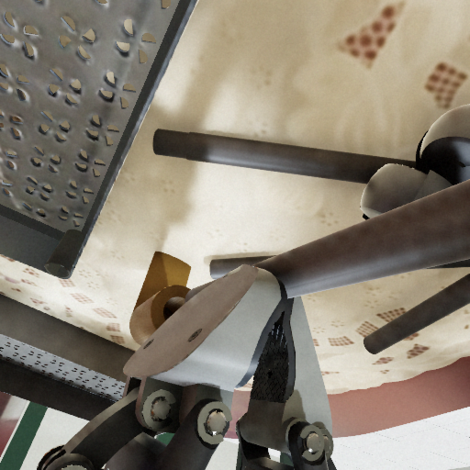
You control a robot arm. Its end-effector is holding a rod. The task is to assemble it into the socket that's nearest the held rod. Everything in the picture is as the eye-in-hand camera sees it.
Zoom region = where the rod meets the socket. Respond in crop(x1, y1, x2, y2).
crop(120, 260, 220, 360)
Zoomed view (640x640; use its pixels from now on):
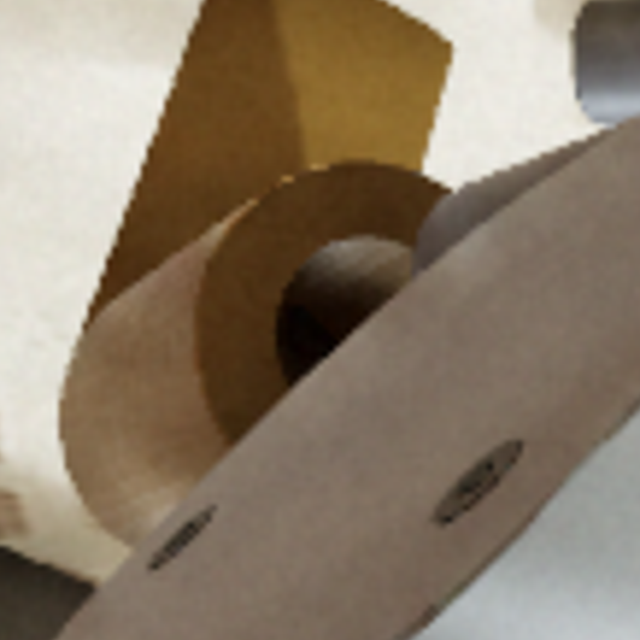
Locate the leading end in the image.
[499, 273]
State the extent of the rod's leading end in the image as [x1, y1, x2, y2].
[409, 177, 586, 370]
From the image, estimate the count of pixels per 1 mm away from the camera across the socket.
12.0
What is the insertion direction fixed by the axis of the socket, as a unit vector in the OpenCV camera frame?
[-0.44, 0.32, 0.84]
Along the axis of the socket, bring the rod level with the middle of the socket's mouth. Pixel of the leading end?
[387, 327]
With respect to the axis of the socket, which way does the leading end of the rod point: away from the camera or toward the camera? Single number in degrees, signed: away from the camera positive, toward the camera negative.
0
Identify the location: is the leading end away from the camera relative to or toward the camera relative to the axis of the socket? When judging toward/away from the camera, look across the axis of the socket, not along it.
Away
